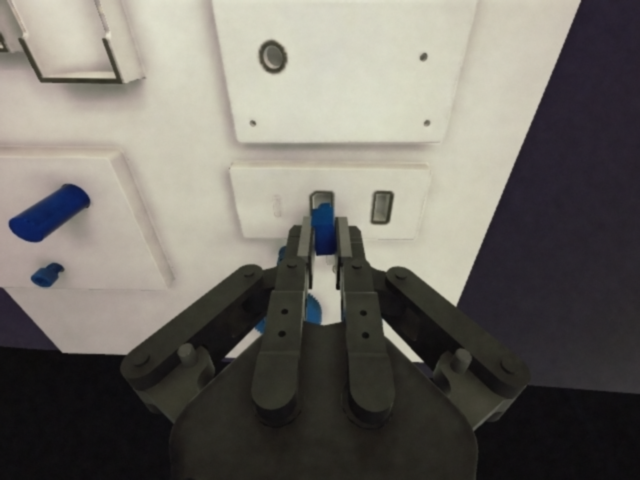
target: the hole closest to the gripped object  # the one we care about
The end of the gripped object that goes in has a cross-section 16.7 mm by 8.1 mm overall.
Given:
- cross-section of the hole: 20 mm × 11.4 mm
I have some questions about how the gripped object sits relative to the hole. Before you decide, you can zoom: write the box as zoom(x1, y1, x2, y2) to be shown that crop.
zoom(260, 170, 360, 270)
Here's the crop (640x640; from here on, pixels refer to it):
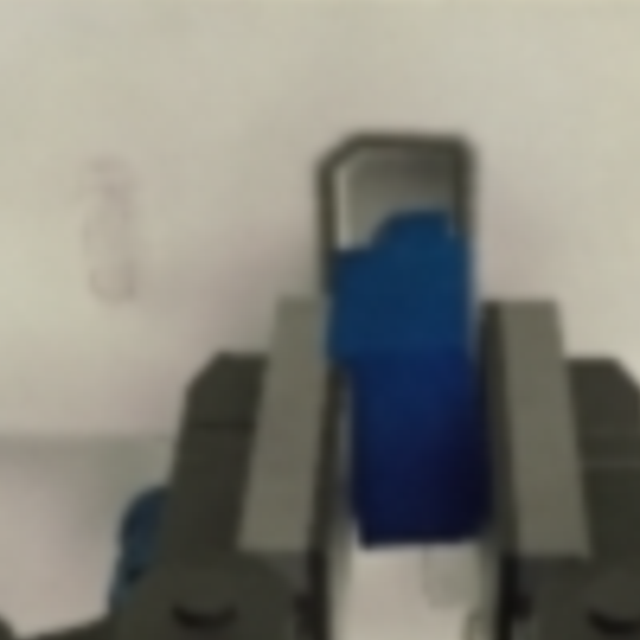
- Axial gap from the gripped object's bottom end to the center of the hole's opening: 4.8 mm
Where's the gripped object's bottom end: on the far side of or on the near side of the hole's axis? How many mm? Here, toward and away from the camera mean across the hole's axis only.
2.1 mm to the far side
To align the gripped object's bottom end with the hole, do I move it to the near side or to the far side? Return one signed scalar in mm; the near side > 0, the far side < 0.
2.1
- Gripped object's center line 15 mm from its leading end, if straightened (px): (416, 376)
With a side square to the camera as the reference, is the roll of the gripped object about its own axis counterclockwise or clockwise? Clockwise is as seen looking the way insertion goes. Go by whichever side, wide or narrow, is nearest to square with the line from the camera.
Counterclockwise
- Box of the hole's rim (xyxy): [335, 149, 454, 328]
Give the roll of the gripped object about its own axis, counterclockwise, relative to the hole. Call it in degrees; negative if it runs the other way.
7
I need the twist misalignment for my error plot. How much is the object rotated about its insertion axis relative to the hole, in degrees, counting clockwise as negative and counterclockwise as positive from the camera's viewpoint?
7°
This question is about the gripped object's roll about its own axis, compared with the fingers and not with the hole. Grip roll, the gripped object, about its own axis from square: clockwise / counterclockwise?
Counterclockwise
